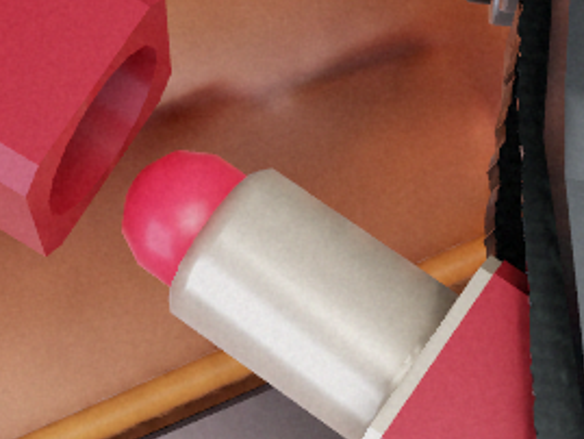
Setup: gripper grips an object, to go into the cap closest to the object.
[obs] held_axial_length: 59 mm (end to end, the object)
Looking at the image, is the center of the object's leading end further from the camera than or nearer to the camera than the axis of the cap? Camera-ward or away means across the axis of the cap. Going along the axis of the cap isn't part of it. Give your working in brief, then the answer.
Leading end at (138,182), cap at (104,130)
Gap along the axis ≈ 3.3 mm
Pushed straight in, it lands at (107,164)
Its miss has a component of 20.4 px further from the camera
Scale that way ≈ 2.81 px/mm
Offset = 20.4 / 2.81 = 7.3 mm
Answer: Further
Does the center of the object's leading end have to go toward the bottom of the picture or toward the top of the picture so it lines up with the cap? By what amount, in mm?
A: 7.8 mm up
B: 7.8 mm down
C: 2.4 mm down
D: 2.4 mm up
D
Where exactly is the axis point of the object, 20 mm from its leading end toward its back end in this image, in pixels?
(322,311)
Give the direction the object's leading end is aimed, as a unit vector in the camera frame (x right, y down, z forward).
[-0.81, -0.53, 0.25]
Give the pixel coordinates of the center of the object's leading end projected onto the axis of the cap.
(136,149)
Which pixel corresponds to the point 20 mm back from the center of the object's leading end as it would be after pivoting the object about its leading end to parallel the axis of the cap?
(332,297)
